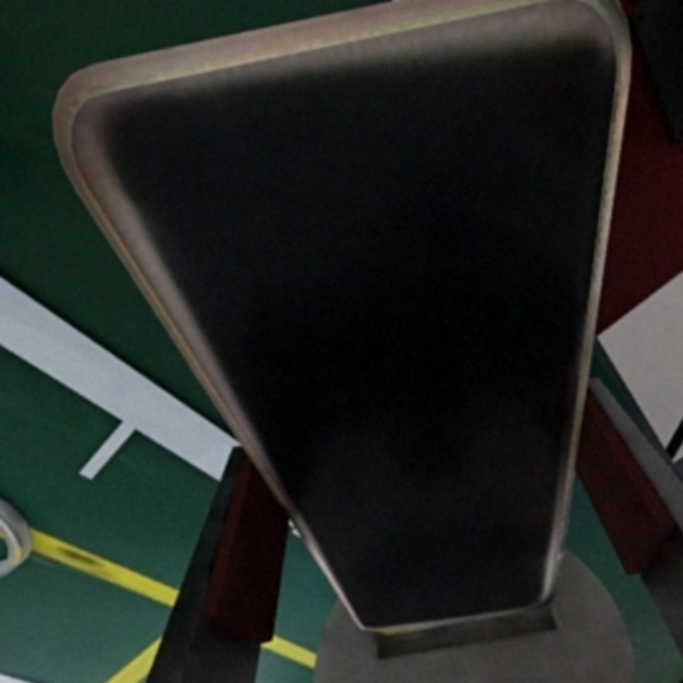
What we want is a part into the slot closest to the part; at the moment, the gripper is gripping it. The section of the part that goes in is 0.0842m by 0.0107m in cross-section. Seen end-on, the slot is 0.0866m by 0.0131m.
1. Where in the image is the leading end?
[459, 612]
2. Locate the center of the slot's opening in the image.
[463, 630]
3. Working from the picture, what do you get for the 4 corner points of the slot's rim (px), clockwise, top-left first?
[372, 633], [552, 601], [562, 628], [370, 661]
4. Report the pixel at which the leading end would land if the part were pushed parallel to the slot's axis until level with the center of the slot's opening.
[462, 627]
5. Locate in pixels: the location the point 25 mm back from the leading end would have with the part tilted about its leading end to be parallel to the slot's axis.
[450, 577]
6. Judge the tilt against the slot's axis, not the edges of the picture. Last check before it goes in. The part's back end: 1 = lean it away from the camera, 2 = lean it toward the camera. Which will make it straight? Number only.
1
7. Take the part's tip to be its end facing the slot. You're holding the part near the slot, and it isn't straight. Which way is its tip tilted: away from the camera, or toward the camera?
away
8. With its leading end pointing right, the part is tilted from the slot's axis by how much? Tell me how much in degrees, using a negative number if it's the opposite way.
0
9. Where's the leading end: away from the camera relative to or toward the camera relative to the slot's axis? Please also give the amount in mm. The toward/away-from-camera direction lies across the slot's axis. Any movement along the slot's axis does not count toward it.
1.6 mm away
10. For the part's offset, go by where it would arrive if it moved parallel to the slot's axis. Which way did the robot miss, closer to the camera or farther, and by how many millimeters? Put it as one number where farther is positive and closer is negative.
+1.6 mm
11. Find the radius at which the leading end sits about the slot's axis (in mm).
1.6
